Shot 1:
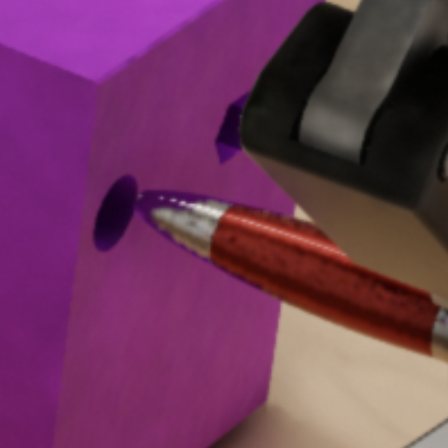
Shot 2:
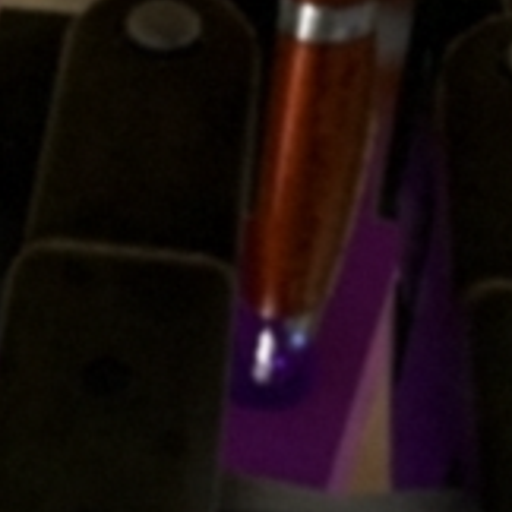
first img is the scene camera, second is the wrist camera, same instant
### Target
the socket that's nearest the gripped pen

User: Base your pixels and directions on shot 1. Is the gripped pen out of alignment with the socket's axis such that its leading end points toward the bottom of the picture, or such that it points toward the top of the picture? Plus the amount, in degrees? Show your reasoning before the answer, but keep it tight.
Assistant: Leading end at (139, 201)
50 mm back along its center line: (430, 315)
If it were straight, that would be at (430, 319)
The difference has a component of 3.7 px toward the top of the picture
At about 6.87 px/mm, that's 3.7 / 6.87 = 0.5 mm
Its rear end leans asin(0.5 / 50) = 1° that way, so its leading end points toward the bottom of the picture
Final answer: 1 deg down

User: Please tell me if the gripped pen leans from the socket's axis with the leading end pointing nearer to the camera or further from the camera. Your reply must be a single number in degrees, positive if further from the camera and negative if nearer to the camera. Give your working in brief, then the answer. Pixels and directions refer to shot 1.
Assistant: If it were straight, the gripped pen would be seen about 66° from end-on
It's seen about 65° from end-on
Its rear end leans 66 - 65 = 1° nearer to the camera, so its leading end points further from the camera
Final answer: 1

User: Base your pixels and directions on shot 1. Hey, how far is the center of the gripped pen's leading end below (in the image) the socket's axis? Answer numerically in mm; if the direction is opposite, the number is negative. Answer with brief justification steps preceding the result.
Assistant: Leading end at (139, 201), socket at (115, 213)
Gap along the axis ≈ 4.5 mm
Pushed straight in, it lands at (114, 190)
Its miss has a component of 20.4 px toward the top of the picture
Scale that way ≈ 6.69 px/mm
Offset = 20.4 / 6.69 = 3.0 mm
Final answer: -3.0

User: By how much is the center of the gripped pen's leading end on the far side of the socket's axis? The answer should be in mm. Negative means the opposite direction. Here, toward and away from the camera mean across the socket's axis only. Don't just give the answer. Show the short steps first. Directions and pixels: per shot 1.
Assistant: Shot 1: leading end at (139, 201), socket at (115, 213)
Shot 2: leading end at (268, 373), socket at (264, 366)
Let g be the gap along the axis, d the offset away from shot 1's camera, and s the offset downward in shot 1
s ≈ -3.0 mm
In shot 1 it looks 2.7 mm out along the axis: 0.91 g + 0.41 d = 2.7
In shot 2 it looks 0.5 mm across the axis (right is positive): -0.74 d + 0.67 s = 0.5
Solving: g = 4.5 mm, d = -3.4 mm
Final answer: -3.4
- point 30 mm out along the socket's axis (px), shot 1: (287, 283)
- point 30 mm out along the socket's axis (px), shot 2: (291, 175)
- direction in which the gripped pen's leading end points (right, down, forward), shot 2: [-0.06, 0.67, 0.74]
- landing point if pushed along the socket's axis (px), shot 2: (264, 399)
